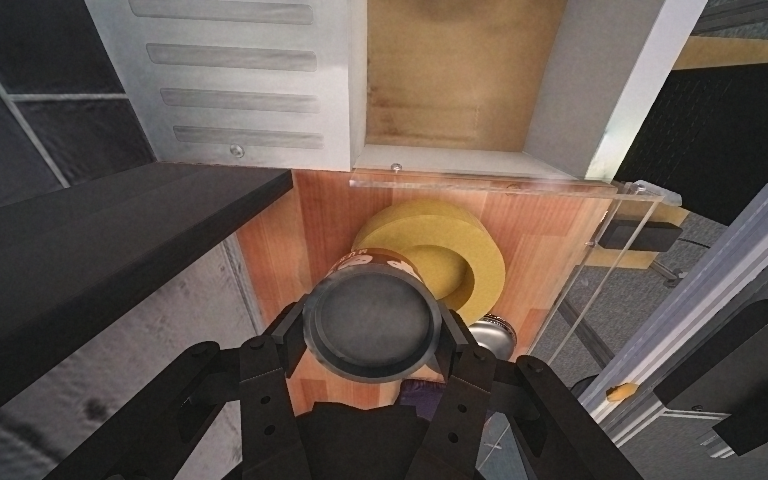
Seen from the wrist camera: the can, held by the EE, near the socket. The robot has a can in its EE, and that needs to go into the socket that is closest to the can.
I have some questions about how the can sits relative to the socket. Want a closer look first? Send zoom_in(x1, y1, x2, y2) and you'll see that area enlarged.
zoom_in(240, 130, 550, 440)
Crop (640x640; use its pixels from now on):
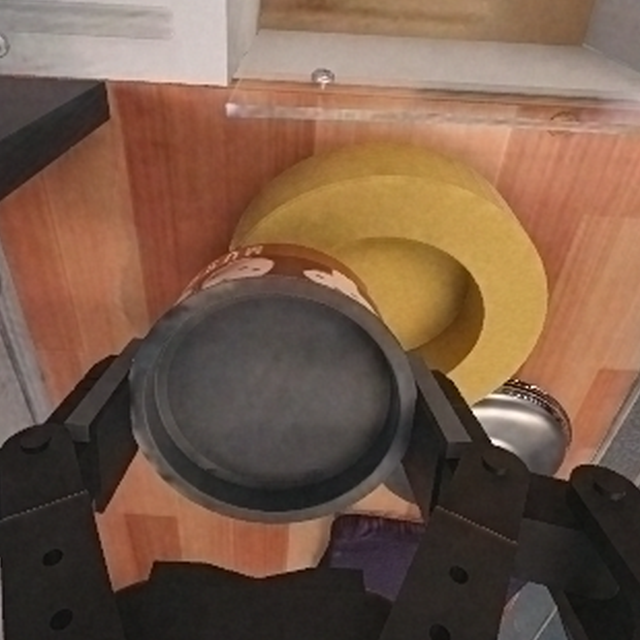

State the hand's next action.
Tilt the can's rear end 2° left and 14° to the far side, pivoting on its leading end. Move the can 30.4 mm right and 7.1 mm to the far side. Then guide it straight in.
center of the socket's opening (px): (378, 324)
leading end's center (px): (277, 342)
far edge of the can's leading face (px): (283, 430)
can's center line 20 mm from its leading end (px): (273, 383)
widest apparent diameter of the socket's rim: 209 px
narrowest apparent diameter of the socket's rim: 158 px
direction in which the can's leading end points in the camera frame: [0.02, -0.30, 0.95]

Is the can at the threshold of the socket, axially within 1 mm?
no
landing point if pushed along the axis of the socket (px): (281, 308)
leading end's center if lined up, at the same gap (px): (383, 359)
